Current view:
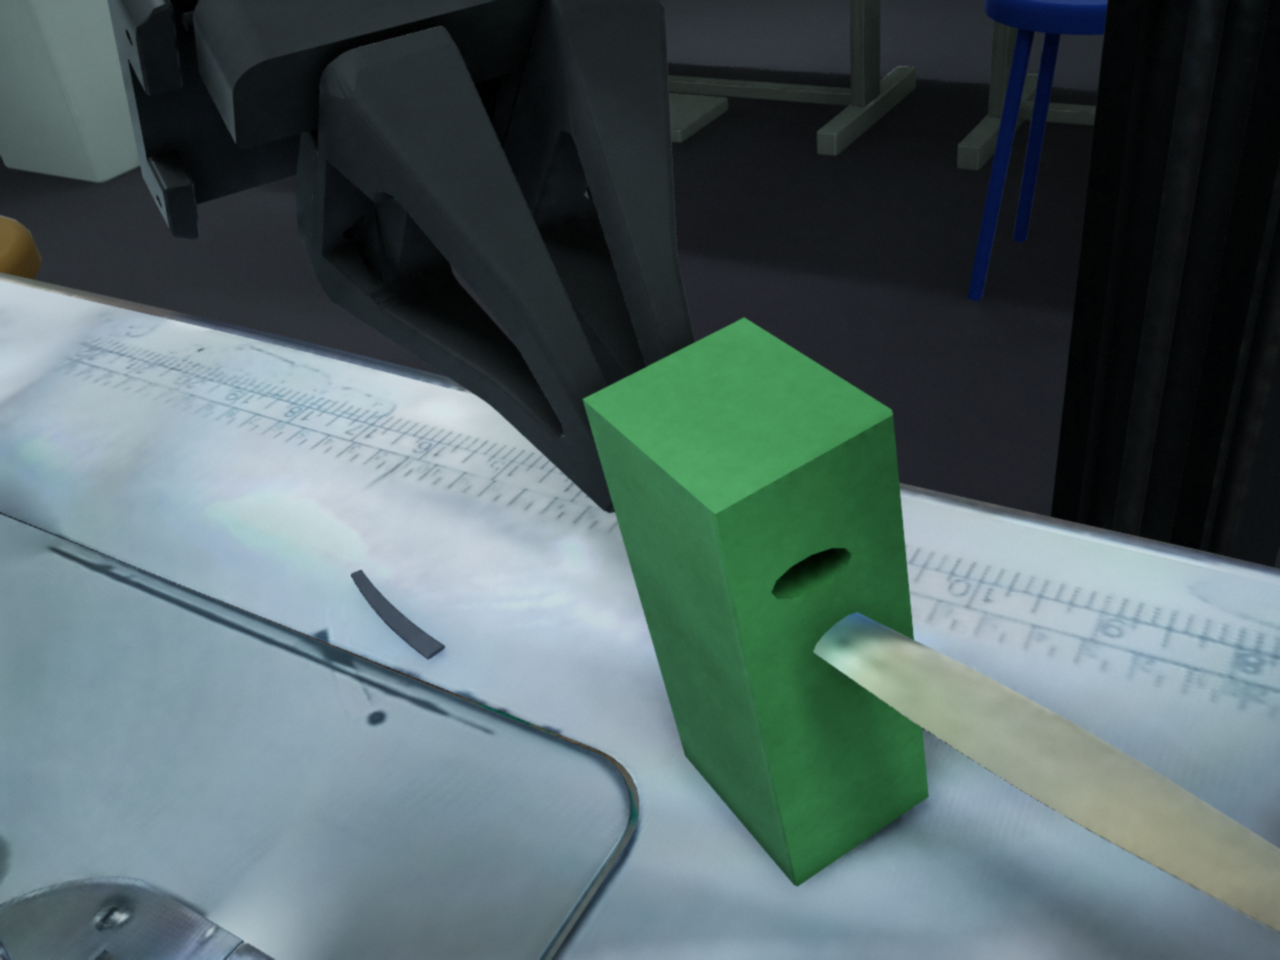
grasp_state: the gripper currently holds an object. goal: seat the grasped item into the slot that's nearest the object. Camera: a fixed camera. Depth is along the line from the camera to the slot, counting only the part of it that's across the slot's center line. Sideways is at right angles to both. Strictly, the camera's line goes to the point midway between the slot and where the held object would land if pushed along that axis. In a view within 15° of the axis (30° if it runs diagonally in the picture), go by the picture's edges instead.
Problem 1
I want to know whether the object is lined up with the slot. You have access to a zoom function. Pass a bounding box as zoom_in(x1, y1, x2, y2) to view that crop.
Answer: zoom_in(740, 470, 1130, 860)
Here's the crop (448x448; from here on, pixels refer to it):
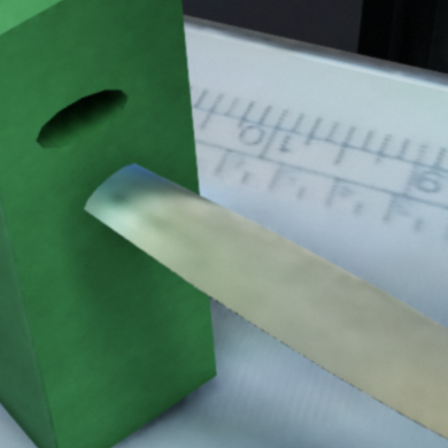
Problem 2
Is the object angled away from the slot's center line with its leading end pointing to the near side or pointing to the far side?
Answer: Near side
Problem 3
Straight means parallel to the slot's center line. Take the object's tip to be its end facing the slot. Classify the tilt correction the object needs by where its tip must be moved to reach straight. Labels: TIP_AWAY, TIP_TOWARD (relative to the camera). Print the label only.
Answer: TIP_AWAY
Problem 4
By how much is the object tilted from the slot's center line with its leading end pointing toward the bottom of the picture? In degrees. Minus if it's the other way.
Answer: 10
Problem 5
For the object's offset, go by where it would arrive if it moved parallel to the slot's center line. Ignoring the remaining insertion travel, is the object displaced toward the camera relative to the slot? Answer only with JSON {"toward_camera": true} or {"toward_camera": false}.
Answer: {"toward_camera": false}
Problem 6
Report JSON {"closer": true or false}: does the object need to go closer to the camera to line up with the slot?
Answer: {"closer": true}
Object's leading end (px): (111, 187)
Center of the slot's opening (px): (82, 118)
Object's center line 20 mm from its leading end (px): (248, 268)
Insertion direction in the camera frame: [-0.50, -0.45, 0.74]
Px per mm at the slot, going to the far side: 5.2
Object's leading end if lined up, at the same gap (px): (110, 141)
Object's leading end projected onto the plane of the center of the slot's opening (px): (84, 164)
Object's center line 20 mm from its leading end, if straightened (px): (223, 286)
